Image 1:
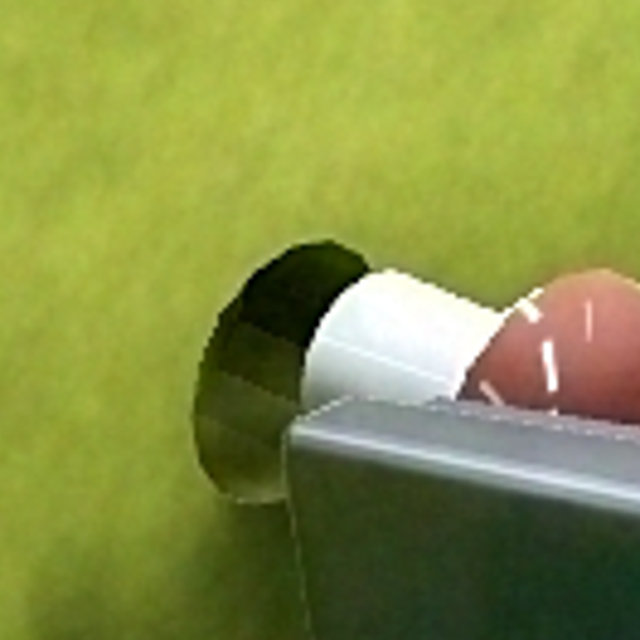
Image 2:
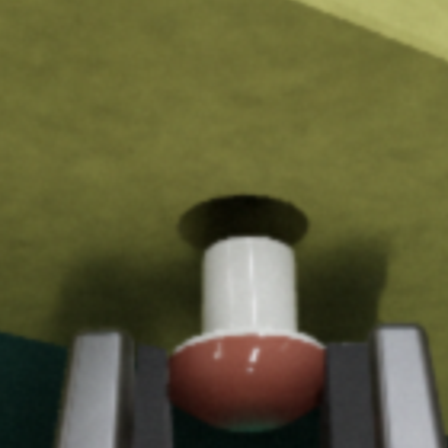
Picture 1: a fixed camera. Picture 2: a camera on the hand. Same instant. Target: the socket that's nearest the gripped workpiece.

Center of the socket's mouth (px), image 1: (290, 373)
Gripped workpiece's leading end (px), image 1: (367, 362)
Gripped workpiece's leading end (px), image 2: (249, 258)
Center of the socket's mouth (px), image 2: (243, 226)
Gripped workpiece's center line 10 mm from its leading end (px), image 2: (250, 383)
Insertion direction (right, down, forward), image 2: [-0.06, -0.83, 0.56]
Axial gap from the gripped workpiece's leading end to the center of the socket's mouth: 3.4 mm
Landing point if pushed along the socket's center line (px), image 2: (248, 217)
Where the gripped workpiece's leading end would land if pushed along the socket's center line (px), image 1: (298, 332)

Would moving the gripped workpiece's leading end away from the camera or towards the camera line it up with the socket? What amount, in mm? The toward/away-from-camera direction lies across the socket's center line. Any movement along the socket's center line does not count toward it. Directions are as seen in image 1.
Away, 0.5 mm
